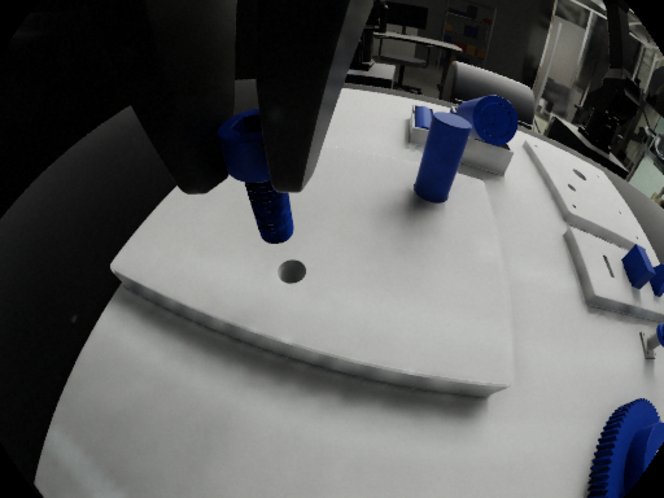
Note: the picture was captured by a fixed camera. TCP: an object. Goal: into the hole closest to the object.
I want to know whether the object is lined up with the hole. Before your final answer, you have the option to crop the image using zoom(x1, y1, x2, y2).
zoom(130, 180, 400, 450)
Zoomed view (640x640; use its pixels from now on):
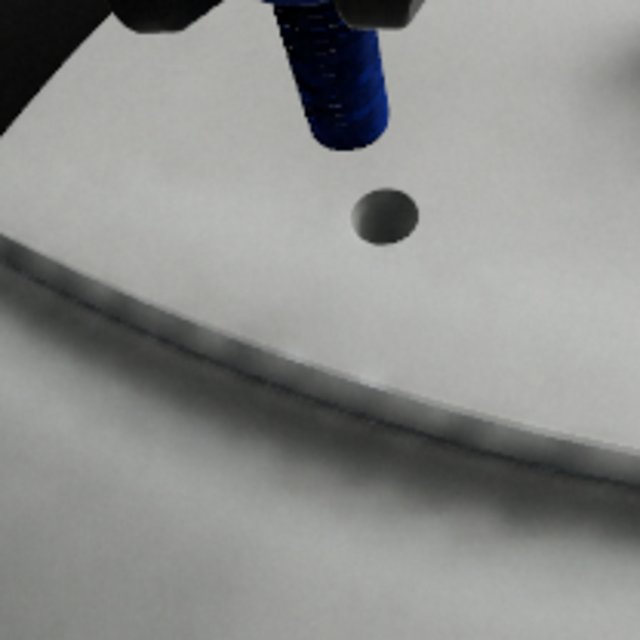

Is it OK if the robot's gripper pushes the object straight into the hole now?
No. Swing the object's top 4 degrees away from the camera, pivoting on its bottom. Move the object 2 mm right and 5 mm away from the camera. Then slide it straight in.
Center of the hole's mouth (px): [384, 215]
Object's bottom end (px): [350, 122]
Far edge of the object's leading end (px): [345, 92]
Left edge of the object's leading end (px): [310, 130]
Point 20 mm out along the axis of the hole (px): [367, 110]
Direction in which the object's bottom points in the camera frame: [-0.01, 0.58, 0.82]
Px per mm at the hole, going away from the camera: 6.1
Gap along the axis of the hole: 24 mm
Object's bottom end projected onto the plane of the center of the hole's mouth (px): [375, 249]
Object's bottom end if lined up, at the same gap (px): [363, 85]
